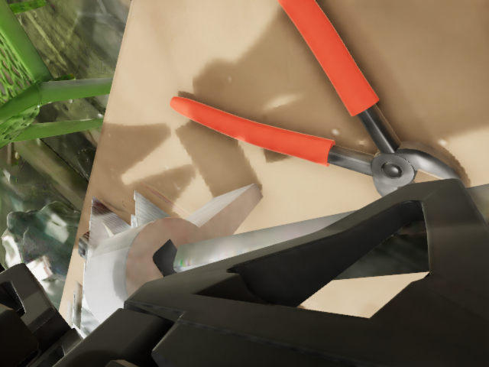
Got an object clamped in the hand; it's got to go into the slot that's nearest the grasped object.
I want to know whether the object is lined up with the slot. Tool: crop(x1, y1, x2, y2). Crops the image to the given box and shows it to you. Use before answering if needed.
crop(130, 200, 250, 320)
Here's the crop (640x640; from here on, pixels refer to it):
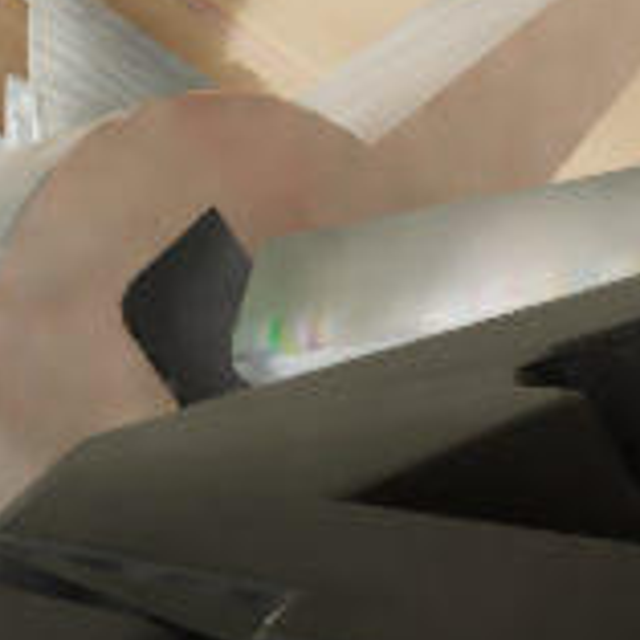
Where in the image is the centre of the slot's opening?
(253, 386)
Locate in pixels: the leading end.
(349, 371)
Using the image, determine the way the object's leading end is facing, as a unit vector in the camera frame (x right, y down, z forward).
[-0.78, 0.23, 0.58]
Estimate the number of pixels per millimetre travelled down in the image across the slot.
12.6
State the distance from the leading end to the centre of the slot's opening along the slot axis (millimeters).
12.2
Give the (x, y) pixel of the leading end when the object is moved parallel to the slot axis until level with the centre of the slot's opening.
(257, 387)
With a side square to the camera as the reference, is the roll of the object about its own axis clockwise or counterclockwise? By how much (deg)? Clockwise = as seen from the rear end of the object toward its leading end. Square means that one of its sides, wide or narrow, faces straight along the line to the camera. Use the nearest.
29 degrees clockwise
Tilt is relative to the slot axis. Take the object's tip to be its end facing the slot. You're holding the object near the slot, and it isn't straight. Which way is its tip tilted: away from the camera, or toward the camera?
toward
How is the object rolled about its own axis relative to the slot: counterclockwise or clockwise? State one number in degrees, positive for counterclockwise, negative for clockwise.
+28
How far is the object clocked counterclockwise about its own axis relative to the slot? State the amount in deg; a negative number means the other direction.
+28
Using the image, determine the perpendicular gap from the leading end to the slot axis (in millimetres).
0.4
